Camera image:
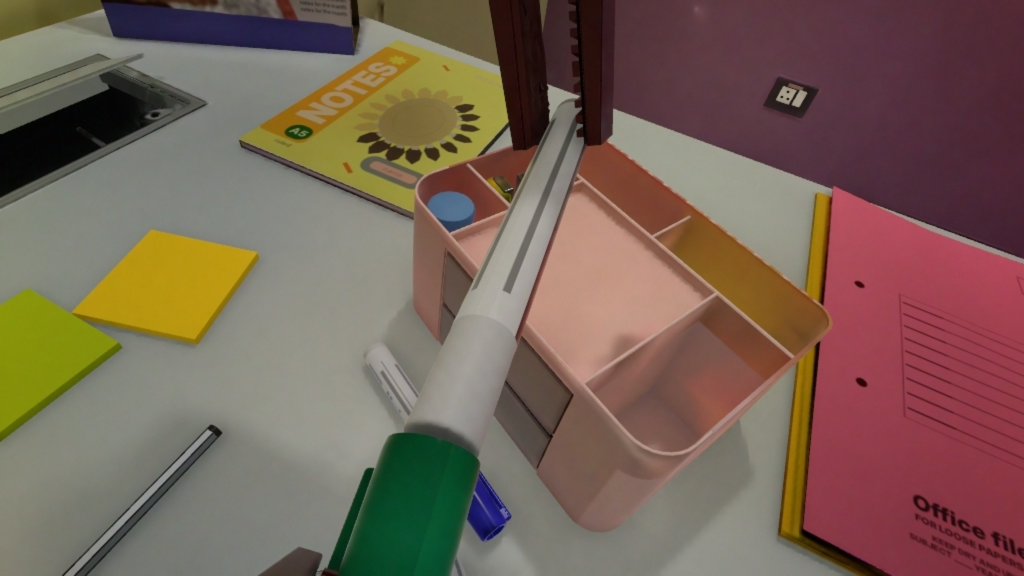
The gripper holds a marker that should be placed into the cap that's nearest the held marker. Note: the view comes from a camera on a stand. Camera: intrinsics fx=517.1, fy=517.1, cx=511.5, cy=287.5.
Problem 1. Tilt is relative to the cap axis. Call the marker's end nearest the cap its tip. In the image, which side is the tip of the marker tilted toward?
Left
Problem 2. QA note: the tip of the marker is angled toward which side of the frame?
Left
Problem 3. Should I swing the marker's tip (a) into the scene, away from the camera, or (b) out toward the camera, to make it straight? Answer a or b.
a
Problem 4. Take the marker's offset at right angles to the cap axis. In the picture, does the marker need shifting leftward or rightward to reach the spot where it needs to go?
It needs shifting leftward.
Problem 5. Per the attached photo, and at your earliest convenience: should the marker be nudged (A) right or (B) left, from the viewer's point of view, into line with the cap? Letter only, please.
B
